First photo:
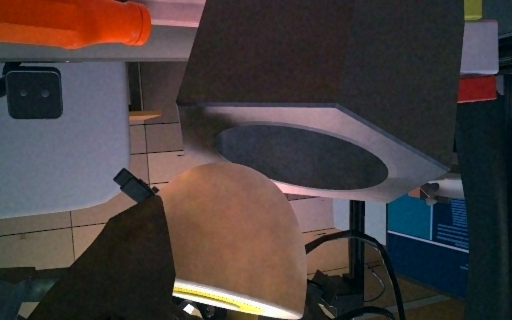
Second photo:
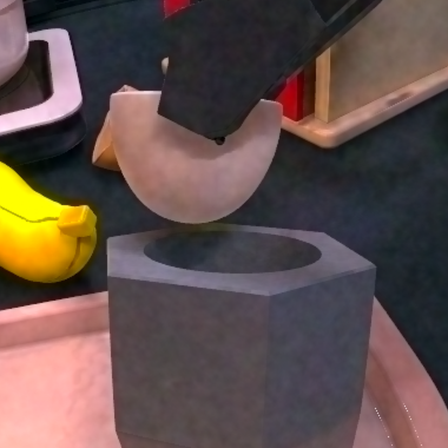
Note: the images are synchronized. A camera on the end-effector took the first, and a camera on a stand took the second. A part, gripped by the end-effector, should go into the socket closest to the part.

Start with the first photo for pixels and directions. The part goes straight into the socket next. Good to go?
No. Swing the part's back end 4.0° further from the camera, pivoting on its leading end. Move the part 12.9 mm to the right and 1.4 mm nearer to the camera. Then push it straight in.
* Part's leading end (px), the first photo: (238, 169)
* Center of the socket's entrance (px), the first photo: (298, 162)
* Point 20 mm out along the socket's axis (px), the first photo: (281, 249)
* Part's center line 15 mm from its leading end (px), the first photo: (223, 232)
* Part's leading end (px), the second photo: (189, 222)
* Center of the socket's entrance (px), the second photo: (232, 249)
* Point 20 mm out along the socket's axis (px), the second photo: (234, 159)
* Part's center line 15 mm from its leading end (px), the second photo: (193, 158)
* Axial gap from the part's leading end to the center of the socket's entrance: 4.3 mm
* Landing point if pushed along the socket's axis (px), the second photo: (189, 240)
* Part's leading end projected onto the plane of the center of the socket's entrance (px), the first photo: (243, 151)
